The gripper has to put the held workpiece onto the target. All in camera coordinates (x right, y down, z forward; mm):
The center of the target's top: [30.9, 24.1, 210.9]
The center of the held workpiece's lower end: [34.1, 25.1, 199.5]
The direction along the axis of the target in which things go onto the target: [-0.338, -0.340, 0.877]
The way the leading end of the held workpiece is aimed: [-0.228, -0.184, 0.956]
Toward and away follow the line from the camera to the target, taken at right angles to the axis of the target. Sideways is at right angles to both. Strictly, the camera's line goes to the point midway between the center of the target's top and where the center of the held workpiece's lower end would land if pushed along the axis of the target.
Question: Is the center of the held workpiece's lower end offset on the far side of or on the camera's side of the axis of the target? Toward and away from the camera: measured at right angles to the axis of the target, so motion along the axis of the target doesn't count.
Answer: camera's side
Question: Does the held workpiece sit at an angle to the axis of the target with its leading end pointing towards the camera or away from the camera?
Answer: away
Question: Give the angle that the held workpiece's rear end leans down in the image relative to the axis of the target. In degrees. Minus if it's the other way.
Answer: -2
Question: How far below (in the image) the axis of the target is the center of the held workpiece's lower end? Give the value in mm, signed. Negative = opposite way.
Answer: -1.7
